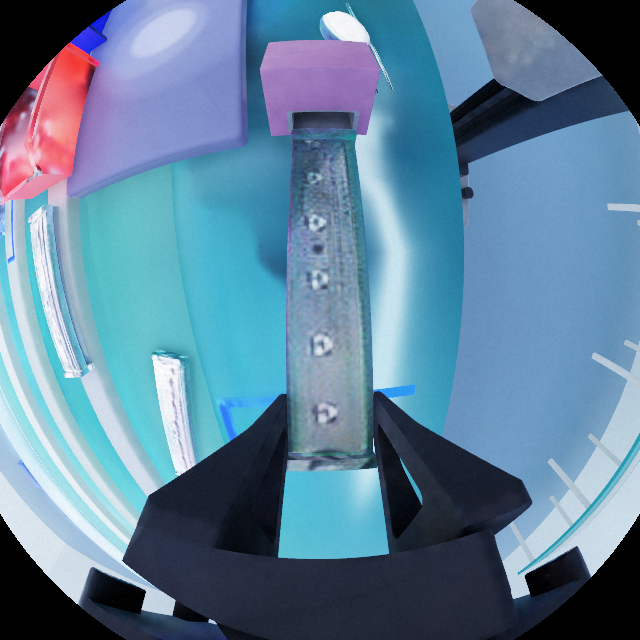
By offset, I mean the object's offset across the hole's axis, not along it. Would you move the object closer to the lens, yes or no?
No
